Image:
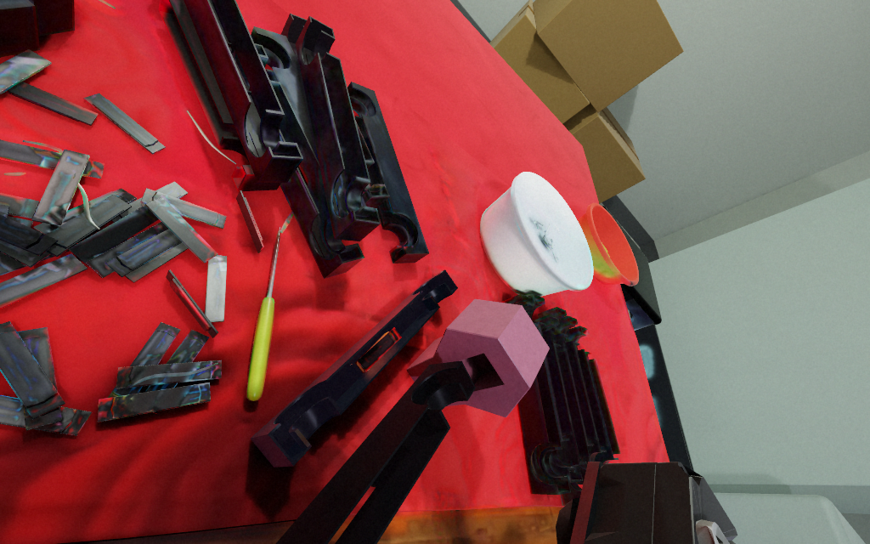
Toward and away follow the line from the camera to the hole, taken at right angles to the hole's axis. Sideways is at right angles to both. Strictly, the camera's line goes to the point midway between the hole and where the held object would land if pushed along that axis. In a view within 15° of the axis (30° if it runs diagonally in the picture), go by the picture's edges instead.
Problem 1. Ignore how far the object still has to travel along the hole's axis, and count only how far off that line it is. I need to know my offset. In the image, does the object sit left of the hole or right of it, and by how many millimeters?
Left of it, 12.1 mm
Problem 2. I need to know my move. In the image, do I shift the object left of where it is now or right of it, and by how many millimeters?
Right of it, 12.1 mm
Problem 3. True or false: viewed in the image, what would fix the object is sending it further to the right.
True
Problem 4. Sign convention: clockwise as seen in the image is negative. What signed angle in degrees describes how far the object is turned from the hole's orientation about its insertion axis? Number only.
-9
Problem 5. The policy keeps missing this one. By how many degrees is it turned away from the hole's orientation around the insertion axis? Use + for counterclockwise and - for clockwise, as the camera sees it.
-9°
